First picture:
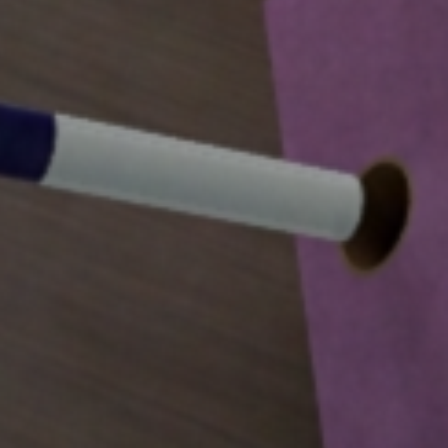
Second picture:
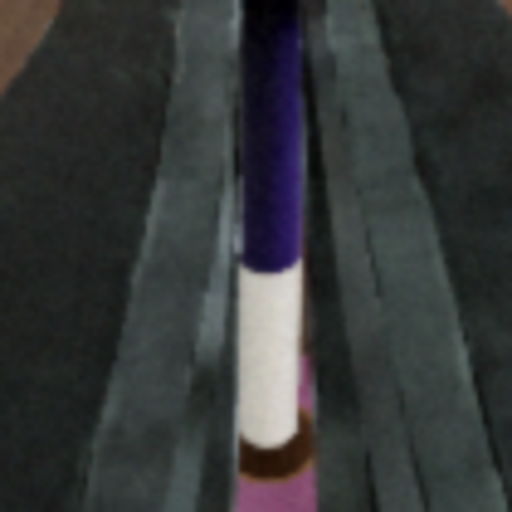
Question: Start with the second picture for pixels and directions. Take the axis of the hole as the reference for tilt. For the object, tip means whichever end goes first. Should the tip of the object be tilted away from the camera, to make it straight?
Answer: Yes

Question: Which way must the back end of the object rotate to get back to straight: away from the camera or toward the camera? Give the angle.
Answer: Toward the camera, 8°

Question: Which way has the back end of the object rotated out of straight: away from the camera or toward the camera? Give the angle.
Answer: Away from the camera, 8°
